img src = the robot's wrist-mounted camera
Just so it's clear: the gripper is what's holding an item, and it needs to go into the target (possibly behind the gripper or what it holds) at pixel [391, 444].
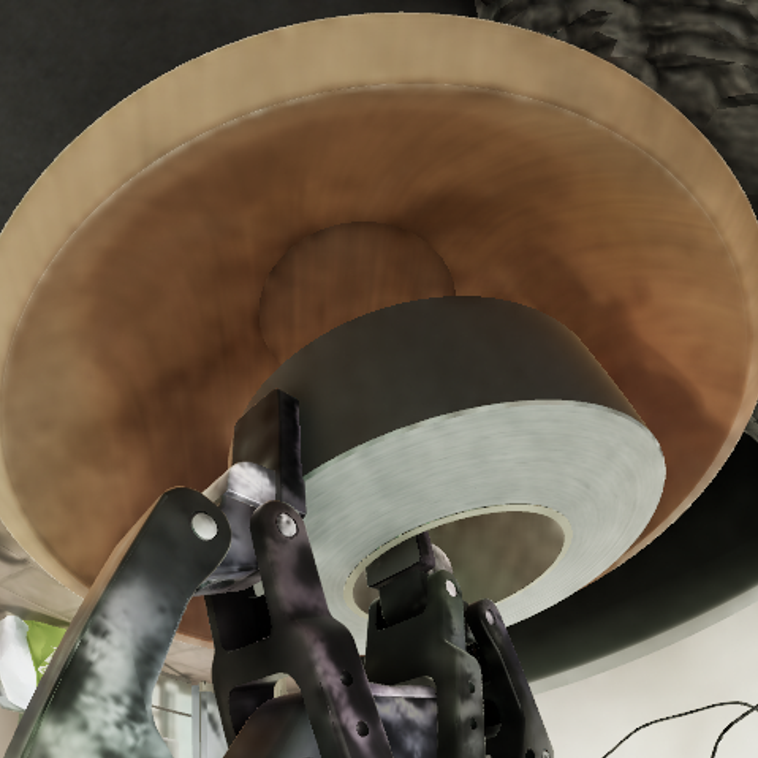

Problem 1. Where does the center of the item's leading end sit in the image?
[428, 470]
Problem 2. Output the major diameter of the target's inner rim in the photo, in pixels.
580
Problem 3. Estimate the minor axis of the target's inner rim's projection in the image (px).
444
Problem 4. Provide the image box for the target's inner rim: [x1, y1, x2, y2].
[83, 124, 656, 580]
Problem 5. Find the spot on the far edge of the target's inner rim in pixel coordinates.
[428, 568]
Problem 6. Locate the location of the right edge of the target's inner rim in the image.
[653, 375]
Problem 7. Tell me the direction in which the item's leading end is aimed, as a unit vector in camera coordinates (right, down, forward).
[-0.16, -0.73, 0.66]
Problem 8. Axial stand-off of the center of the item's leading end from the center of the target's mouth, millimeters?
17.8 mm
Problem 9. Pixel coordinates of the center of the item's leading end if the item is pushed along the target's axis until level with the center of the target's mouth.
[418, 438]
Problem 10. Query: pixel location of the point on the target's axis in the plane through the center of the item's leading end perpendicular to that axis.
[398, 477]
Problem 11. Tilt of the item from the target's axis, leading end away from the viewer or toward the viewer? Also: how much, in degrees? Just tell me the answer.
1.1° away
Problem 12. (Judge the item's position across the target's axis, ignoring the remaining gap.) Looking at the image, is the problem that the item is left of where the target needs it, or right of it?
It's right of it.
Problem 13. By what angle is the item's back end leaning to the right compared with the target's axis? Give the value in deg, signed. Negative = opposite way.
1.5
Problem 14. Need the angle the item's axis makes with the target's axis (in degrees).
1.8
